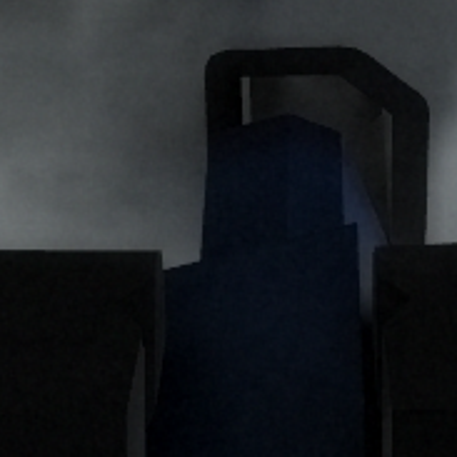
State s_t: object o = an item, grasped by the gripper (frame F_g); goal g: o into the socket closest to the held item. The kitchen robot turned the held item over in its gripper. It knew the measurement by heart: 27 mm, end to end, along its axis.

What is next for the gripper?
It's lined up and straight, so guide it straight in.
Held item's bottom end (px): (312, 215)
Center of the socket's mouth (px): (317, 182)
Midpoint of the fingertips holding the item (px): (270, 365)
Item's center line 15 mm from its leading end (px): (315, 437)
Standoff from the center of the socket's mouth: 2.2 mm
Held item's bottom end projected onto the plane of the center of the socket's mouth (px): (311, 187)
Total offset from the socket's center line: 0.6 mm
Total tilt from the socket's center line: 0°
